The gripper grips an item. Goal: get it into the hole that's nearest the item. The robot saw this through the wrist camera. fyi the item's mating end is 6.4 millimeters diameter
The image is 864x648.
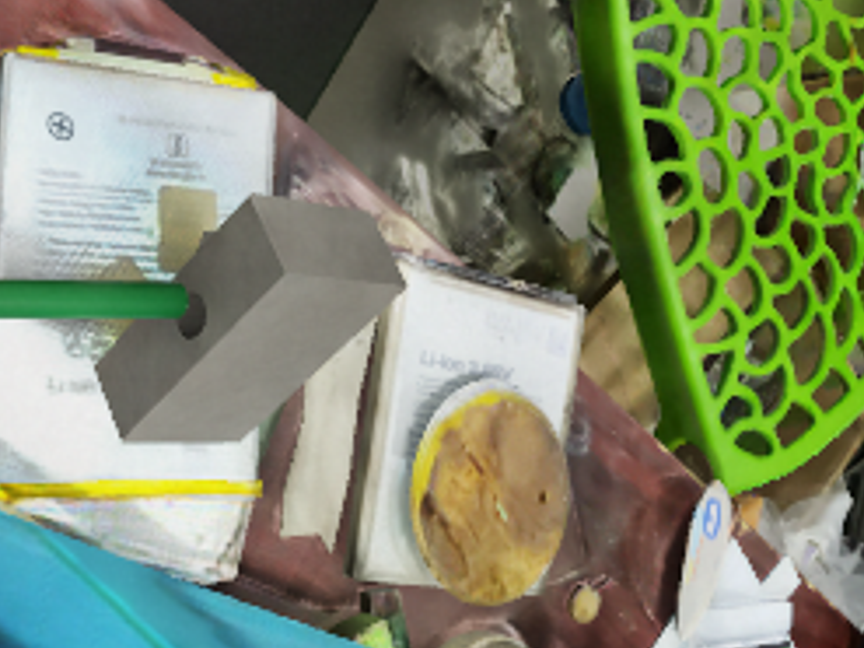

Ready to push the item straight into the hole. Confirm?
Not yet. Tilt the item's tail end 3 degrees toward the top of the picture, pivoting on its leading end. Move the item 2 mm toward the bottom of the picture and 2 mm toward the viewer. Then slide it straight in.
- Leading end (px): [178, 300]
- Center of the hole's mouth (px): [191, 315]
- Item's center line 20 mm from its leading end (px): [85, 299]
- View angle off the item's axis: 50 degrees
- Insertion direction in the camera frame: [0.71, 0.03, 0.70]
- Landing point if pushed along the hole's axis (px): [185, 300]
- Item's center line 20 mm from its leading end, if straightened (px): [85, 292]
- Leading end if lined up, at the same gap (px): [183, 314]
